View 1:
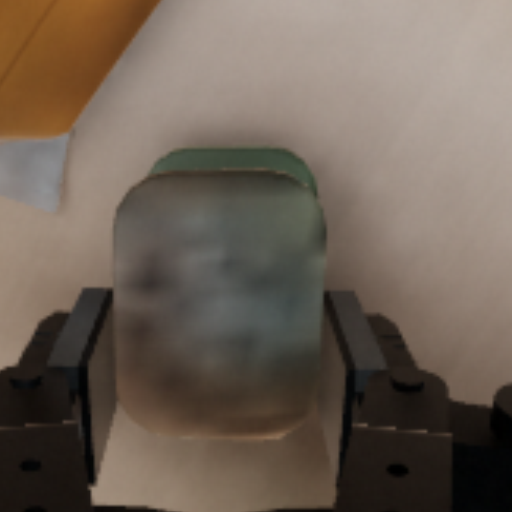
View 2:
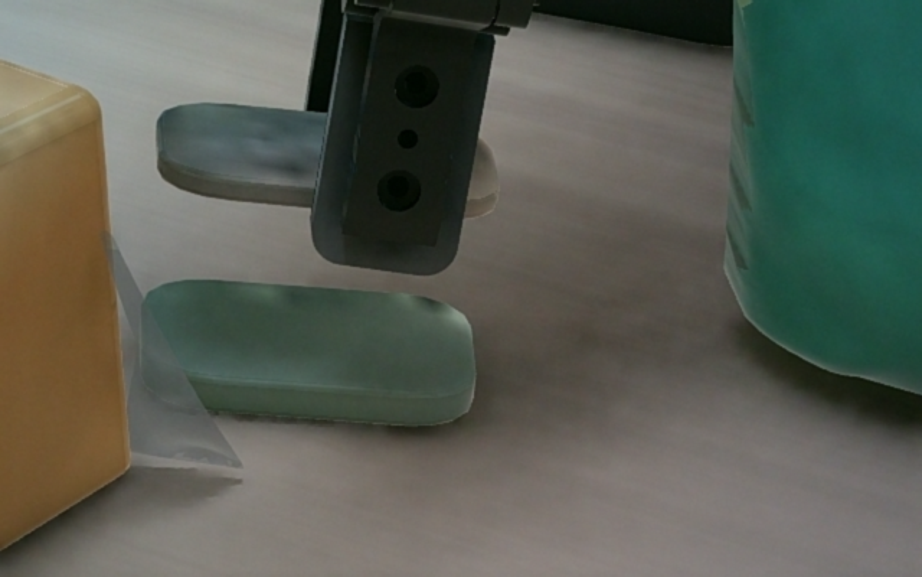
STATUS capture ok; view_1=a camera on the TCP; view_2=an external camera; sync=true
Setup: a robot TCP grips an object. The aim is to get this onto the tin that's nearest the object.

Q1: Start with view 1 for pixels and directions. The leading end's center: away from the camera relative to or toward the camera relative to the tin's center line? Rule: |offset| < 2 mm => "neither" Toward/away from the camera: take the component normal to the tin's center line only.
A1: neither
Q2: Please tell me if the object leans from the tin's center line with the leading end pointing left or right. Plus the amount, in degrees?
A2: left, 4°
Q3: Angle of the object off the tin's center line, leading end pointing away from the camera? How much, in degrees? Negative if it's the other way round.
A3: 0
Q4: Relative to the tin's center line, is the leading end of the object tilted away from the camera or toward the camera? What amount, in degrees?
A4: 0°
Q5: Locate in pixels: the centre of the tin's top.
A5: (227, 267)
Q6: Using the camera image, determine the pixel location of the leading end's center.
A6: (217, 307)
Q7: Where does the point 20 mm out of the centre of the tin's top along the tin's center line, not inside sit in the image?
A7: (221, 294)
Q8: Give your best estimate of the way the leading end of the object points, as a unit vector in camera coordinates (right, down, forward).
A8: [0.02, -0.23, 0.97]
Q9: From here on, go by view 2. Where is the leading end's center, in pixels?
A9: (325, 172)
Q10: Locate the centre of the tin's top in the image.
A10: (308, 333)
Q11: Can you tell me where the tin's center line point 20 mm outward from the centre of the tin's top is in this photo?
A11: (320, 216)
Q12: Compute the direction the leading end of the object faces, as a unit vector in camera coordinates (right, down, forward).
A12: [-0.12, 0.94, 0.33]
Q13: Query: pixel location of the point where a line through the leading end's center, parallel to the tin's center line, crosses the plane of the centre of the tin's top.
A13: (309, 334)
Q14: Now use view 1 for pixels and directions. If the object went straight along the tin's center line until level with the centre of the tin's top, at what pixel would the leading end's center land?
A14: (226, 267)
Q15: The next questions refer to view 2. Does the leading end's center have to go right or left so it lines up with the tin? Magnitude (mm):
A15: left, 0.1 mm
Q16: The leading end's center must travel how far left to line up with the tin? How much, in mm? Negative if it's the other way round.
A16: 0.1
